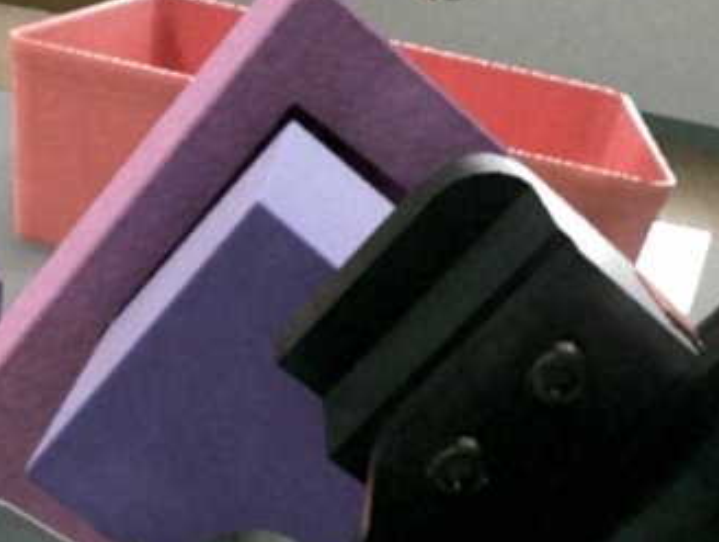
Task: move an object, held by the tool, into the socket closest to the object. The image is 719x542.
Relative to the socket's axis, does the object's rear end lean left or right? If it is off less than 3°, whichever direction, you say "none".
left

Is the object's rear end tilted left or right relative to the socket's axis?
left

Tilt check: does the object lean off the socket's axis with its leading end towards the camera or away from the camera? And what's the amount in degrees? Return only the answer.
away, 9.1°

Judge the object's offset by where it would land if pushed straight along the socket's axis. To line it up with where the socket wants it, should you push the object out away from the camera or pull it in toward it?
Push out

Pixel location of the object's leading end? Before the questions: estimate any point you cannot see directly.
(311, 323)

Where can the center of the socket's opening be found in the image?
(313, 307)

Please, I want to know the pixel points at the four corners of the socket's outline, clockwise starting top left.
(297, 94), (517, 279), (326, 485), (96, 337)

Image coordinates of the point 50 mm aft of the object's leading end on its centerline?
(286, 433)

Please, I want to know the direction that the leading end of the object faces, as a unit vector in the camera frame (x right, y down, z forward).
[0.06, -0.38, 0.92]

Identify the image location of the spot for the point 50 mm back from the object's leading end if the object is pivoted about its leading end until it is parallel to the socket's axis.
(364, 450)

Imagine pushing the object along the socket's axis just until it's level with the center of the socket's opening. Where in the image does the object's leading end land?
(302, 300)
